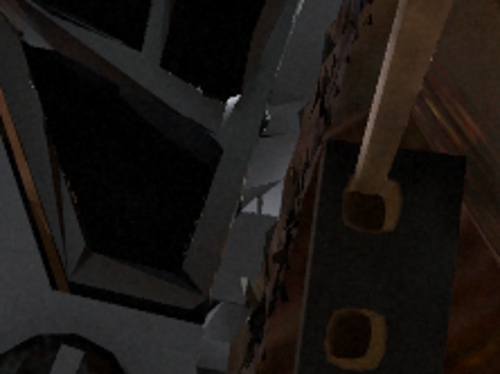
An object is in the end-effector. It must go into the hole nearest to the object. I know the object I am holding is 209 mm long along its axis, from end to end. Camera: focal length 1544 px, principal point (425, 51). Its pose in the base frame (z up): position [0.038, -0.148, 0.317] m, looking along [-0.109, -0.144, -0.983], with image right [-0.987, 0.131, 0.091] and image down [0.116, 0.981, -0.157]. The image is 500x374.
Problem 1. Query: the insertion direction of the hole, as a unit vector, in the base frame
[0.00, 0.00, -1.00]

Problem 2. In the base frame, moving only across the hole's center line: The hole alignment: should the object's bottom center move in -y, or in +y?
+y

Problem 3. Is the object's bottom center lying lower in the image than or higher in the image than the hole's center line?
higher

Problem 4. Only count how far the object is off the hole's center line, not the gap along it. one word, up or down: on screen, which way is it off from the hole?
up

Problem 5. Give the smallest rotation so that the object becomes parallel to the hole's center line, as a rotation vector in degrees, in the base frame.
[-9, 3, 0]

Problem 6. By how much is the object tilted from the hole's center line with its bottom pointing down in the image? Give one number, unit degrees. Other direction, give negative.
10

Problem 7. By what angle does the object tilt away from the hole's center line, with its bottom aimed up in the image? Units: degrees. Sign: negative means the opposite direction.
-10

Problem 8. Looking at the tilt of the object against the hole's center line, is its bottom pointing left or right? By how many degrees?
left, 1 degree

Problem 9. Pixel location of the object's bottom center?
(369, 180)

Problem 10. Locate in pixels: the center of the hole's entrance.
(372, 203)

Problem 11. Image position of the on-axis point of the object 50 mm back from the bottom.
(396, 93)

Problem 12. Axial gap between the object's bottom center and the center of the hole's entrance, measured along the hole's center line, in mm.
Unclear when looking along the axis: probably 0 to 19 mm. A side view would help.

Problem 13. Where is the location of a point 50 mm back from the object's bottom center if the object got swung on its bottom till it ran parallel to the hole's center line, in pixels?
(388, 153)

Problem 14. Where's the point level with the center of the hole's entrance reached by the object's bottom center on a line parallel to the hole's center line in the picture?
(367, 182)
